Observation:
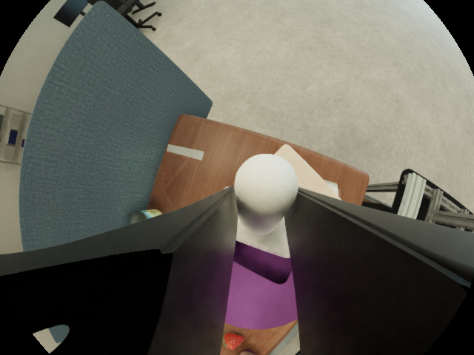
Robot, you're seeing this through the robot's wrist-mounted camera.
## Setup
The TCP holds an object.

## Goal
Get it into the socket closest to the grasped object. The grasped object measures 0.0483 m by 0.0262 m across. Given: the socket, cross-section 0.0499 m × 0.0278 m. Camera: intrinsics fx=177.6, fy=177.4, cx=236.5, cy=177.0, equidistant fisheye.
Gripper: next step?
Swing the object's rear end 7.5° left and 11.6° to the far side, pivoting on its leading end. Twist it 8.2° clockwise, as seen from its rear end. Move the object 5.8 mm left and 8.1 mm to the near side. Then push it straight in.
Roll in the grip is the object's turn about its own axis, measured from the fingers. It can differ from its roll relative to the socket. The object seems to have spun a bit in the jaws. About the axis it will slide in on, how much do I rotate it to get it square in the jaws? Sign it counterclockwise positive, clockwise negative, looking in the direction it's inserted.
20.7°
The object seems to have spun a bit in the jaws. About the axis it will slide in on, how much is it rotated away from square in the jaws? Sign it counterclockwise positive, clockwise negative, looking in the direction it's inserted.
-20.7°
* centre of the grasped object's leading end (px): (257, 223)
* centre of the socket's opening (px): (256, 247)
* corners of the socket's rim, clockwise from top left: (233, 212), (305, 243), (283, 286), (210, 247)
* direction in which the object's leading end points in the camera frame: [0.04, 0.50, 0.87]
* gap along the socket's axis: 13.8 mm
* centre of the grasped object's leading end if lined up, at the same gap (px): (252, 240)
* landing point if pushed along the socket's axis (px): (260, 231)
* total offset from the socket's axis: 10.0 mm
